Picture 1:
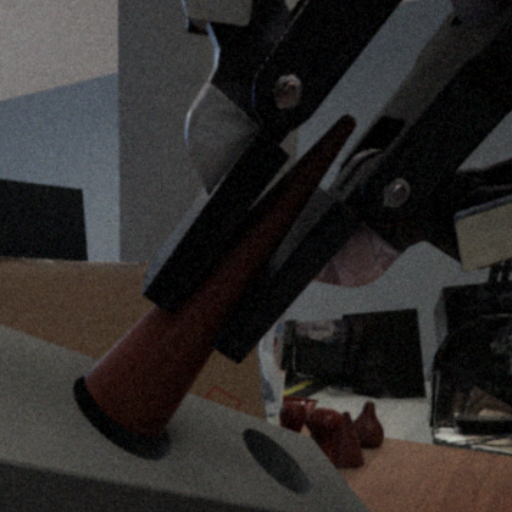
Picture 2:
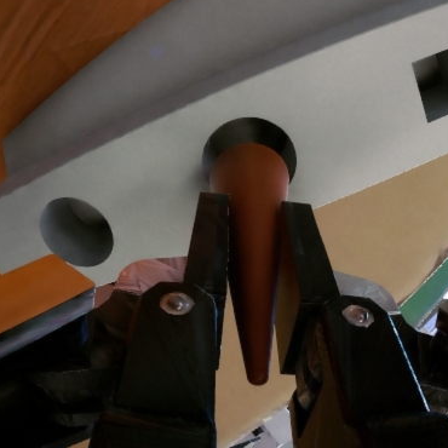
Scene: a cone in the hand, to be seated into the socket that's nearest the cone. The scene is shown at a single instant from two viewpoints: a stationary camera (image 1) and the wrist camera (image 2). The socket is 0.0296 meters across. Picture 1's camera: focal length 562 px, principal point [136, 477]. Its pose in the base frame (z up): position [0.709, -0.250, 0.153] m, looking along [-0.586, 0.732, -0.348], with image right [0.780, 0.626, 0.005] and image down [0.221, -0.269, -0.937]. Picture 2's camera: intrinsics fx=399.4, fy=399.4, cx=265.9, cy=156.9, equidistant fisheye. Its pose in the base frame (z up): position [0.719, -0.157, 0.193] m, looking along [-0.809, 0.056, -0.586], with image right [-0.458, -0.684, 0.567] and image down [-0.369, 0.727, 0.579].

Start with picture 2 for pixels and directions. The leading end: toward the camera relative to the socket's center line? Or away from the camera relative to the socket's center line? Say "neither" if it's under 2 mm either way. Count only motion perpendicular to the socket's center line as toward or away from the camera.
away
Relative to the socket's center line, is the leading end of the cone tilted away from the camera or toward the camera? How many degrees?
1° away
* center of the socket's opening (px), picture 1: [123, 416]
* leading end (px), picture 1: [125, 402]
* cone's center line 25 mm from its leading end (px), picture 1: [185, 326]
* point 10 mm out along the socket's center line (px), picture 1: [147, 387]
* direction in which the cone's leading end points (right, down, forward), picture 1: [-0.58, 0.65, 0.50]
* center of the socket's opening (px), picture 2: [249, 163]
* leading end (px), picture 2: [249, 180]
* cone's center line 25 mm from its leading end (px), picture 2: [251, 220]
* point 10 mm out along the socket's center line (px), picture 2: [249, 176]
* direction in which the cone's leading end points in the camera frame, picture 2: [-0.05, -0.35, 0.93]
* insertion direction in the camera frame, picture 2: [-0.05, -0.37, 0.93]
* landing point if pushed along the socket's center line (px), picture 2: [249, 178]
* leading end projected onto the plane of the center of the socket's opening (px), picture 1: [123, 405]
